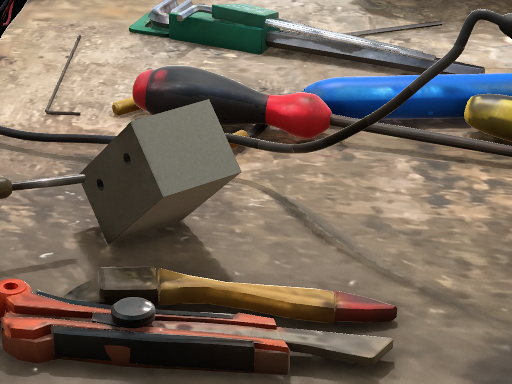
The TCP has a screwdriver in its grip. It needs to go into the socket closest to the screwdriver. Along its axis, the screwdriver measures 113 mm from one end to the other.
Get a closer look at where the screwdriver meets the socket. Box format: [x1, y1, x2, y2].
[20, 130, 120, 230]
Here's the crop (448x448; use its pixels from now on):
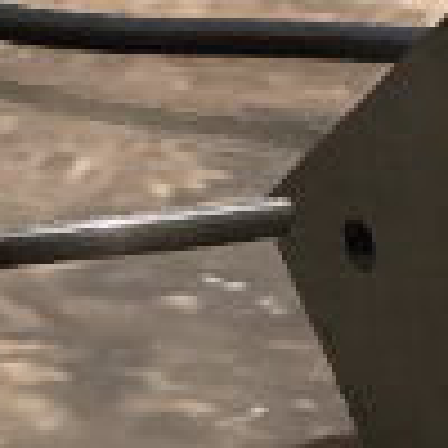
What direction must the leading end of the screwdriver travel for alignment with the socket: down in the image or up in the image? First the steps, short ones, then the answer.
Leading end at [292, 216], socket at [359, 244]
Gap along the axis ≈ 7.7 mm
Pushed straight in, it lands at [352, 198]
Its miss has a component of 46.8 px up in the image
Scale that way ≈ 9.0 px/mm
Offset = 46.8 / 9.0 = 5.2 mm
So: Down
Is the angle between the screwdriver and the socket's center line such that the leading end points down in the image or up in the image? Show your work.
Leading end at [292, 216]
30 mm back along its center line: [28, 248]
If it were straight, that would be at [54, 288]
The difference has a component of 46.2 px up in the image
At about 9.24 px/mm, that's 46.2 / 9.24 = 5.0 mm
Its tail end leans asin(5.0 / 30) = 10° that way, so its leading end points down in the image
So: Down
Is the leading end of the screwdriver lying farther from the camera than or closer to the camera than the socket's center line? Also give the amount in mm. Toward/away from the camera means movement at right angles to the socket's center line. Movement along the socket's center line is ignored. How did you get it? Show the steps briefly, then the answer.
Leading end at [292, 216], socket at [359, 244]
Gap along the axis ≈ 7.7 mm
Pushed straight in, it lands at [352, 198]
Its miss has a component of 6.6 px closer to the camera
Scale that way ≈ 4.17 px/mm
Offset = 6.6 / 4.17 = 1.6 mm
So: Closer, 1.6 mm
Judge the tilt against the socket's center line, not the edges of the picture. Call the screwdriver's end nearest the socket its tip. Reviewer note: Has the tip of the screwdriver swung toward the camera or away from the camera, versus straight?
The tip has swung 10° toward the camera.
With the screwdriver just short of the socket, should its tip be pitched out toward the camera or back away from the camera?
Back away from the camera
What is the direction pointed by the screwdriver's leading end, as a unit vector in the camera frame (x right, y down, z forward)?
[0.91, -0.12, 0.39]
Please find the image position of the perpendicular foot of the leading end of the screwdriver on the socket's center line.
[300, 262]
